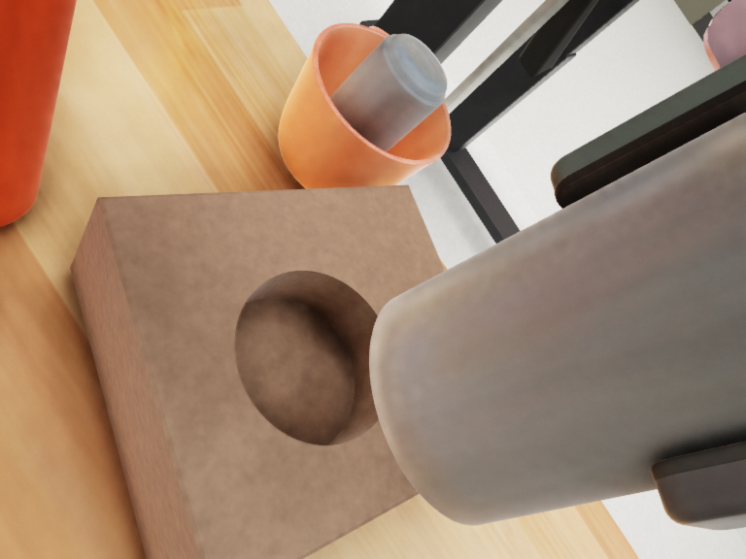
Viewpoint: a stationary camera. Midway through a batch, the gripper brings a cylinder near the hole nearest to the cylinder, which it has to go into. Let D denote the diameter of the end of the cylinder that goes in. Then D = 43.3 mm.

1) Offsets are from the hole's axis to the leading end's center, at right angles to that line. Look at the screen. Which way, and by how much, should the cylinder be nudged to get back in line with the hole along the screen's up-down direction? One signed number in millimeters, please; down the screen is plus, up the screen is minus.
-21 mm

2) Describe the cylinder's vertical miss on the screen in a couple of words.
Too far down

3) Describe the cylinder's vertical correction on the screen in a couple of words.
Move it up

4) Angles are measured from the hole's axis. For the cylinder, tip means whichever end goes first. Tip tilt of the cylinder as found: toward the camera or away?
As found, the tip is tilted 15° toward the camera.

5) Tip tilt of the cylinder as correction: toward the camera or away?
As correction, the tip should be tilted 15° away from the camera.

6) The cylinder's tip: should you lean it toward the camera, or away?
away
